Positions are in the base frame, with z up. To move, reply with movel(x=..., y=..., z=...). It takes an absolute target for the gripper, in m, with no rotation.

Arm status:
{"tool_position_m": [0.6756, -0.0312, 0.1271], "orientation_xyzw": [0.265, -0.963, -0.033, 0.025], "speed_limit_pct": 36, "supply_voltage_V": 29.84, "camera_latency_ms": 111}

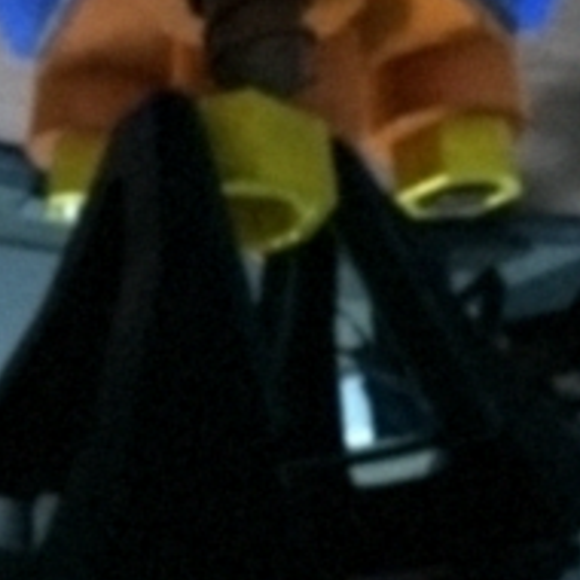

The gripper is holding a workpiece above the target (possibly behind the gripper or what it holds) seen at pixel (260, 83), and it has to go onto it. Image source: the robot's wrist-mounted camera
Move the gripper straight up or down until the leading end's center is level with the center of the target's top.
movel(x=0.6756, y=-0.0312, z=0.1195)
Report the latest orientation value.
[0.265, -0.963, -0.033, 0.025]
